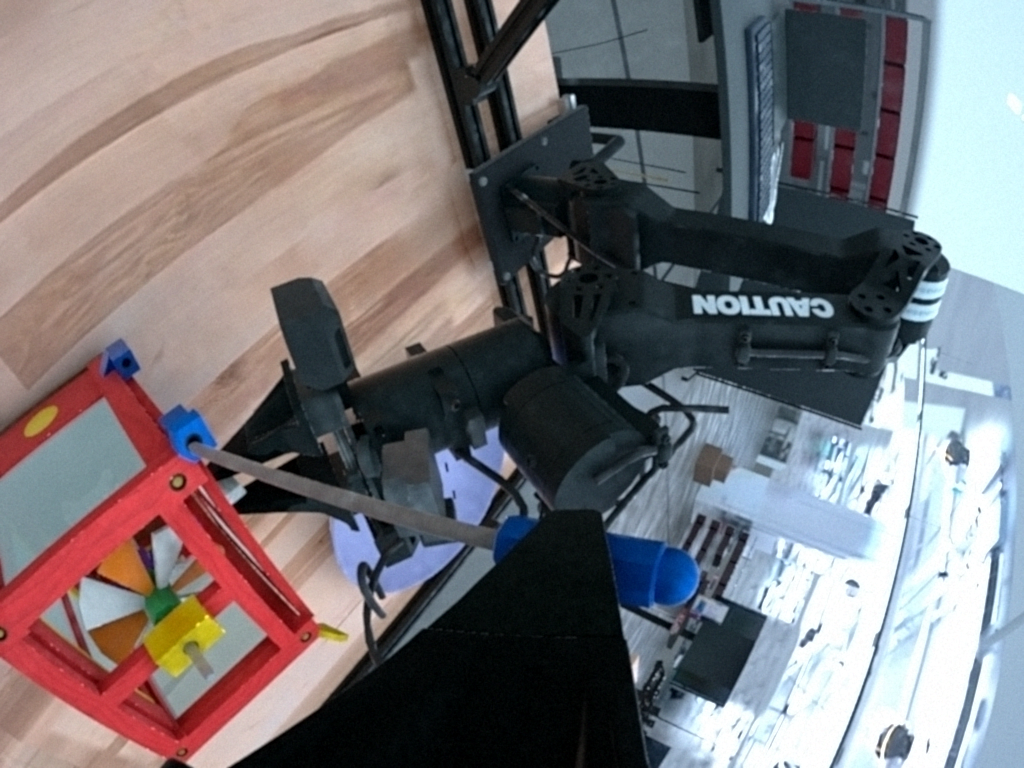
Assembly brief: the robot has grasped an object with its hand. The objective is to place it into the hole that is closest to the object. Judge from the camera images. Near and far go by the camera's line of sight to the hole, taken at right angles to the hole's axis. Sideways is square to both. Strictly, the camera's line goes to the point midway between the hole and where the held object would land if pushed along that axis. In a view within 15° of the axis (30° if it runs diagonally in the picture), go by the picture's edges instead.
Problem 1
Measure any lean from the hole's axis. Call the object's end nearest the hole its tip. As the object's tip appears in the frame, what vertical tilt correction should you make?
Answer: Tip tilted up
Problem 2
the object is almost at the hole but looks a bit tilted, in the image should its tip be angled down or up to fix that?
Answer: its tip should be angled up.
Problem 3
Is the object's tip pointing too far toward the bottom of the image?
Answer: Yes
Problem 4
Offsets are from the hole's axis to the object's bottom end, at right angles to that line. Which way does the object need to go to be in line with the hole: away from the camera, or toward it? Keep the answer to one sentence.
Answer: It needs to go away from the camera.
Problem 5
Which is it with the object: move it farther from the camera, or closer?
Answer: Move it farther from the camera, 2.5 mm.
